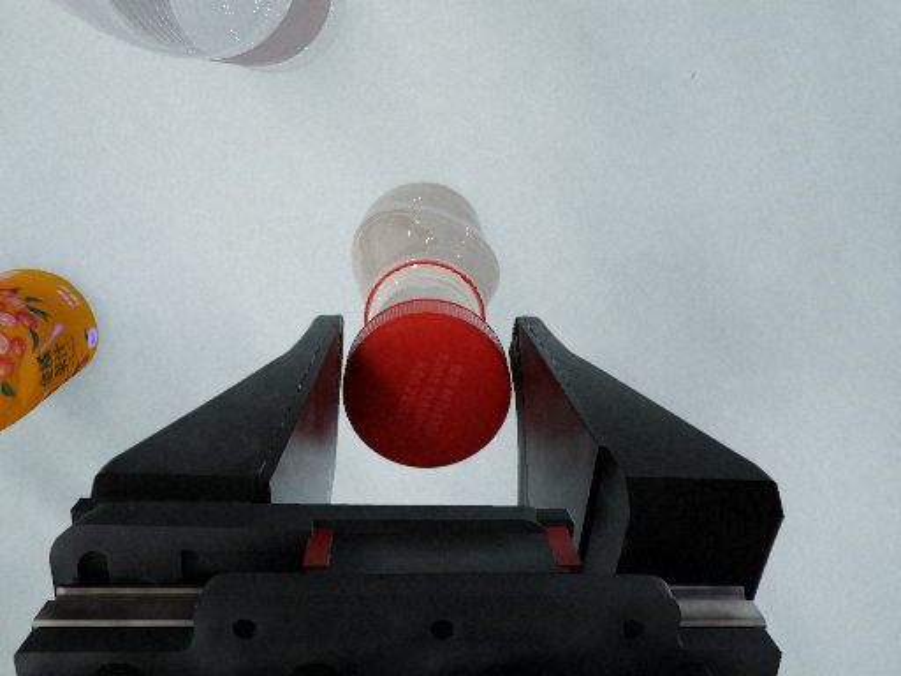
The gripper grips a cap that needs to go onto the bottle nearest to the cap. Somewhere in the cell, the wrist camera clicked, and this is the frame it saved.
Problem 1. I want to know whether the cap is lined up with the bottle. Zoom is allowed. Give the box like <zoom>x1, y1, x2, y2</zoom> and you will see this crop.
<zoom>290, 140, 650, 500</zoom>
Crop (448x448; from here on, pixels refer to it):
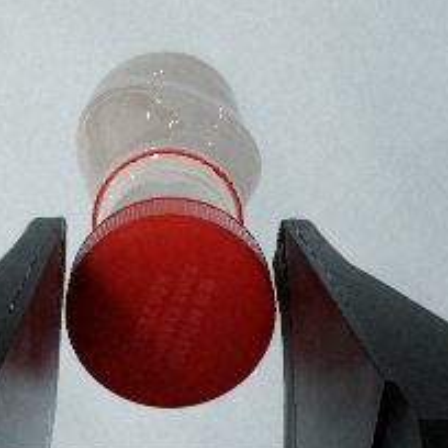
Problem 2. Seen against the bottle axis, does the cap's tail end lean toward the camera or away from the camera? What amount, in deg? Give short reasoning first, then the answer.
Leading end at x=170, y=293
10 mm back along its center line: x=171, y=314
If it were straight, that would be at x=169, y=315
The difference has a component of 0.9 px toward the camera
At about 4.85 px/mm, that's 0.9 / 4.85 = 0.2 mm
Its tail end leans asin(0.2 / 10) = 1° that way, so its leading end points away from the camera
Answer: toward, 1°
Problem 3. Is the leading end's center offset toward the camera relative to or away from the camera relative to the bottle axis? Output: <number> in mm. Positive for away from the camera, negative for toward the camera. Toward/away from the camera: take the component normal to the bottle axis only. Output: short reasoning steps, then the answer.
Leading end at x=170, y=293, bottle at x=167, y=239
Gap along the axis ≈ 46.4 mm
Pushed straight on, it lands at x=173, y=217
Its miss has a component of 21.8 px toward the camera
Scale that way ≈ 3.75 px/mm
Offset = 21.8 / 3.75 = 5.8 mm
Answer: -5.8
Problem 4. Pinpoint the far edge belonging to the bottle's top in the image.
x=164, y=301
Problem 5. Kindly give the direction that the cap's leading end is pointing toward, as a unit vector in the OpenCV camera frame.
[-0.04, -0.34, 0.94]
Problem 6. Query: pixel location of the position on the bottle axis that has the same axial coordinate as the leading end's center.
x=162, y=319
